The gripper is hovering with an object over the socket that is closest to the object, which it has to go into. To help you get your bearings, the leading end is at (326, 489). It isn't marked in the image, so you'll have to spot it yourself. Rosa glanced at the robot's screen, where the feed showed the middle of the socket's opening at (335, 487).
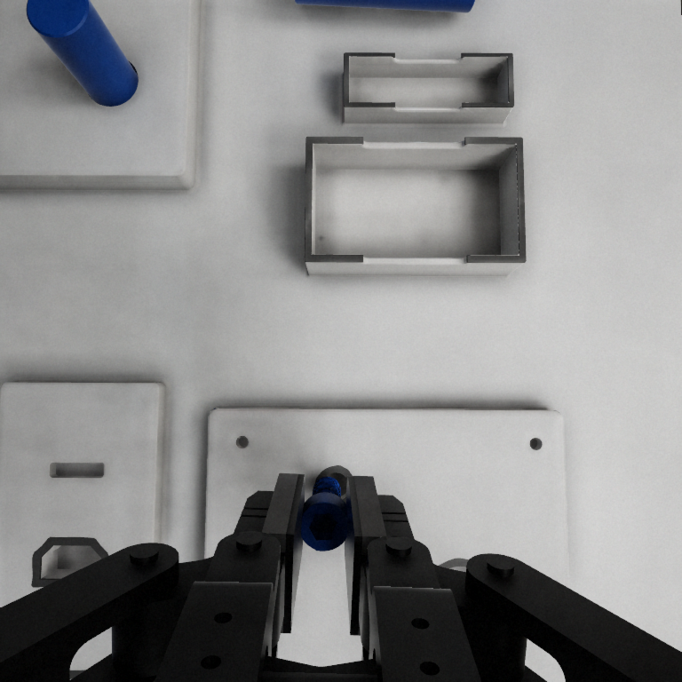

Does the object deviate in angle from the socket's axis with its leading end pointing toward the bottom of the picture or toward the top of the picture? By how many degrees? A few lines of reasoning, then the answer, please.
Leading end at (326, 489)
20 mm back along its center line: (325, 515)
If it were straight, that would be at (324, 501)
The difference has a component of 14.4 px toward the bottom of the picture
At about 3.86 px/mm, that's 14.4 / 3.86 = 3.7 mm
Its back end leans asin(3.7 / 20) = 11° that way, so its leading end points toward the top of the picture
=> 11 deg up
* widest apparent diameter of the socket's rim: 30 px
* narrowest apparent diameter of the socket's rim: 29 px
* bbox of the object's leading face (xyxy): [312, 475, 340, 503]
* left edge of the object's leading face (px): (312, 489)
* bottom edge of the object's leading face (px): (326, 503)
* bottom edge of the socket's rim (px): (335, 502)
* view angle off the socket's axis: 8 deg

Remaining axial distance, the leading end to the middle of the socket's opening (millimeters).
Unclear from nearly end-on: probably 0 to 17 mm. A look from the side would help.
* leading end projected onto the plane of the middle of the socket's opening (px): (327, 487)
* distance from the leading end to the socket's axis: 2.5 mm
